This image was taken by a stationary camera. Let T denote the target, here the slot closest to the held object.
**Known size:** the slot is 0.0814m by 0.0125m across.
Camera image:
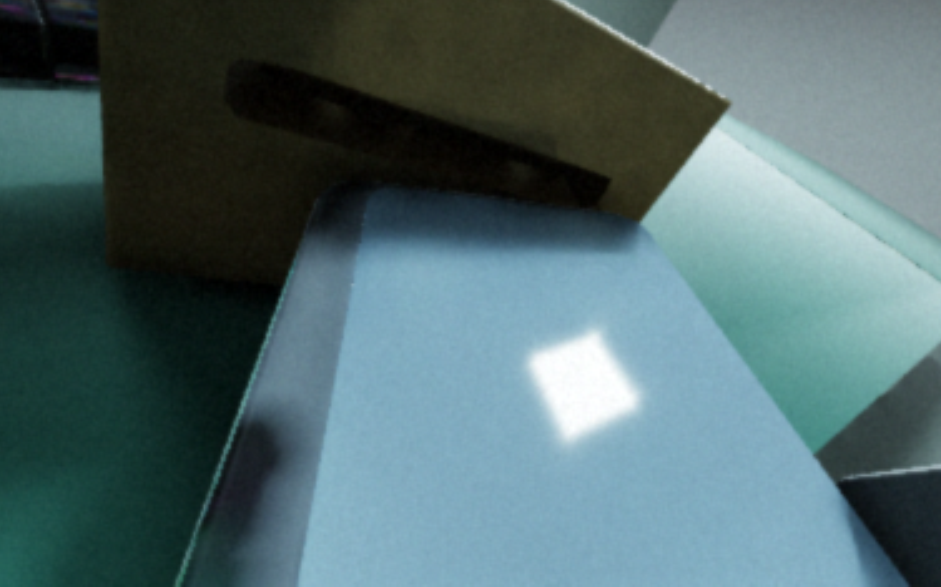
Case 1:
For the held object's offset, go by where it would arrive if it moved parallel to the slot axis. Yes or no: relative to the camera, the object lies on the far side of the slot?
Yes
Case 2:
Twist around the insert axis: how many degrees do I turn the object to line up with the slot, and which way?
8°, clockwise
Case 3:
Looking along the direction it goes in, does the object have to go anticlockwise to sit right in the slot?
No
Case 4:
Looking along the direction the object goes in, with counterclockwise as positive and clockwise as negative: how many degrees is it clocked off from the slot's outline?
8°
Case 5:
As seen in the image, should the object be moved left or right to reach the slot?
Left
